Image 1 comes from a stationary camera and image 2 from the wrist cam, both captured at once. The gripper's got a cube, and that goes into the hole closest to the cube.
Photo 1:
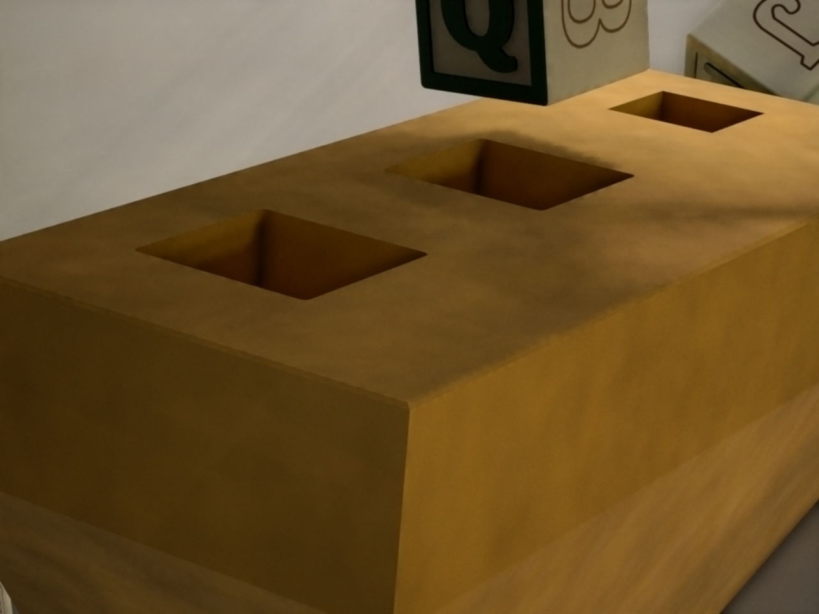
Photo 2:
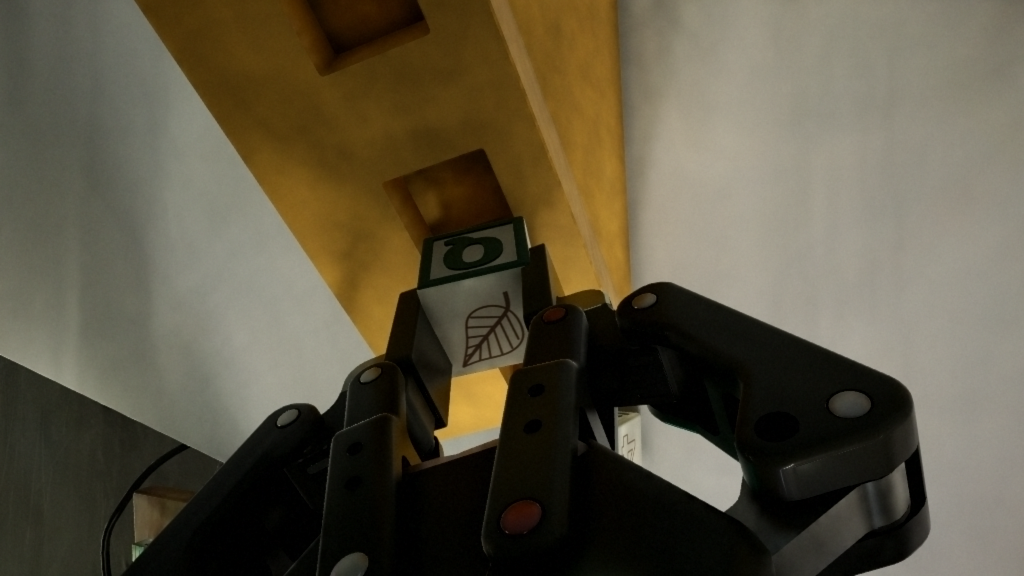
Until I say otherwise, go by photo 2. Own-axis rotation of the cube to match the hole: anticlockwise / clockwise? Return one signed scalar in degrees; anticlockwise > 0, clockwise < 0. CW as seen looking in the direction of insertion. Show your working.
Across its leading end, its midline runs from (436, 280) to (534, 258)
Matched to the hole, that would run from (438, 286) to (531, 252)
So it's rolled about 8° clockwise
Final answer: +8
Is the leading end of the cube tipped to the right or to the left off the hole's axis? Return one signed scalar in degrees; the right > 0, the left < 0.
-3
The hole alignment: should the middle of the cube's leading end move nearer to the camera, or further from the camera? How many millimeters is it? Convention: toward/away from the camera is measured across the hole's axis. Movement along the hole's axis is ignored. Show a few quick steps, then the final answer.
Photo 2: leading end at (484, 269), hole at (453, 211)
Photo 1: leading end at (535, 80), hole at (509, 172)
Let g be the gap along the axis, d the offset away from photo 2's camera, and s the offset to the right in photo 2
s ≈ 11.7 mm
In photo 2 it looks 15.3 mm out along the axis: 0.52 g + 0.85 d - 0.04 s = 15.3
In photo 1 it looks 17.2 mm out along the axis: 0.96 g + 0.13 d + 0.23 s = 17.2
Solving: g = 13.7 mm, d = 10.1 mm
Final answer: Nearer, 10.1 mm
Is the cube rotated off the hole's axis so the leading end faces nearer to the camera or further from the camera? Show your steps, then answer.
If it were straight, the cube would be seen about 36° from end-on
It's seen about 29° from end-on
Its tail end leans 36 - 29 = 7° nearer to the camera, so its leading end points further from the camera
Final answer: Further
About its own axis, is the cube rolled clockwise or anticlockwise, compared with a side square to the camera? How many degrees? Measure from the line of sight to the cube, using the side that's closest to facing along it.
Anticlockwise, 12 degrees
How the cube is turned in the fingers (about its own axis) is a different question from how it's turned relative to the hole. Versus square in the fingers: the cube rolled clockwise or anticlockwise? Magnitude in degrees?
Clockwise, 8 degrees
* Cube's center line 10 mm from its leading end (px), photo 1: (532, 26)
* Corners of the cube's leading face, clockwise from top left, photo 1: (418, 89), (524, 54), (652, 71), (547, 108)
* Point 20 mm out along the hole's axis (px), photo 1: (520, 63)
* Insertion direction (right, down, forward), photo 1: [-0.08, 0.94, 0.32]
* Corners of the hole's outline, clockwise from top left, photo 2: (380, 183), (483, 147), (524, 238), (427, 268)
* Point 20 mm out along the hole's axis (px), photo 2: (447, 248)
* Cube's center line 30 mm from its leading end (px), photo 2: (487, 324)
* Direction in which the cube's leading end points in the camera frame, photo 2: [-0.05, -0.50, 0.86]
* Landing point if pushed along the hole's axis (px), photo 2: (487, 244)
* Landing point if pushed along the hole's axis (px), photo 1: (528, 152)
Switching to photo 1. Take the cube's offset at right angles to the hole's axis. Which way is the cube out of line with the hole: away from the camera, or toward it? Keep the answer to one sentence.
It is out of line away from the camera.
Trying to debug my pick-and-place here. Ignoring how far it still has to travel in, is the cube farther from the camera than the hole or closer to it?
Farther
